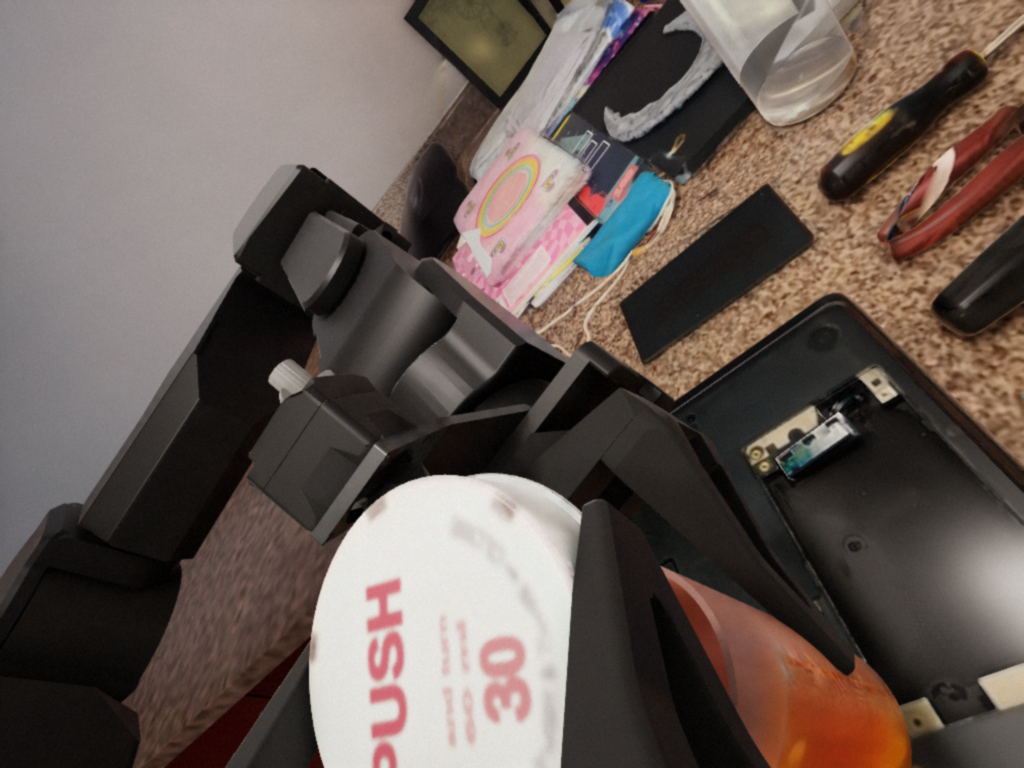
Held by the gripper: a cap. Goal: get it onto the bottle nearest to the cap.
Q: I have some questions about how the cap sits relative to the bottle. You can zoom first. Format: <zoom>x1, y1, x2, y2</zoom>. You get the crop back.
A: <zoom>300, 208, 860, 768</zoom>
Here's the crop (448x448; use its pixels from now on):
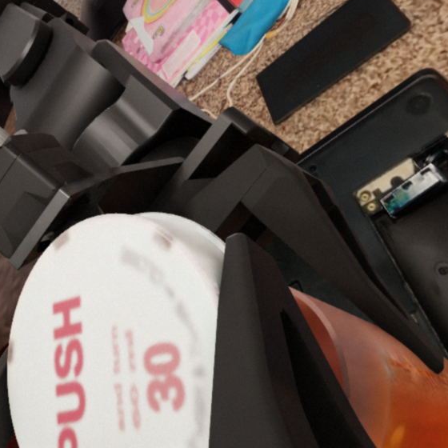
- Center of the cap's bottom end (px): [146, 352]
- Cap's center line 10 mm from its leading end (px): [115, 360]
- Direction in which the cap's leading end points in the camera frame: [0.56, 0.23, 0.79]
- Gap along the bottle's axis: 0.038 m
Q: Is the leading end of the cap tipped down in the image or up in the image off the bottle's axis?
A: Up
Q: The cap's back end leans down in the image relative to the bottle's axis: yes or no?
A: Yes
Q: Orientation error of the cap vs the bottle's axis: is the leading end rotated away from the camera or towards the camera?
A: Away
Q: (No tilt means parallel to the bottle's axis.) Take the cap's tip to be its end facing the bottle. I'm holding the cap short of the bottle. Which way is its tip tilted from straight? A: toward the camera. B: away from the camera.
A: B
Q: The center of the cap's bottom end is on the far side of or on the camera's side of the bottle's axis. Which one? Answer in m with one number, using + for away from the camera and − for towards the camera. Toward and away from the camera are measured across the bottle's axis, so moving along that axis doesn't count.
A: 0.000
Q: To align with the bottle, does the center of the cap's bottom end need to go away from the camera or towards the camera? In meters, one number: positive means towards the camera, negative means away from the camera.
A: 0.000
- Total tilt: 21.0°
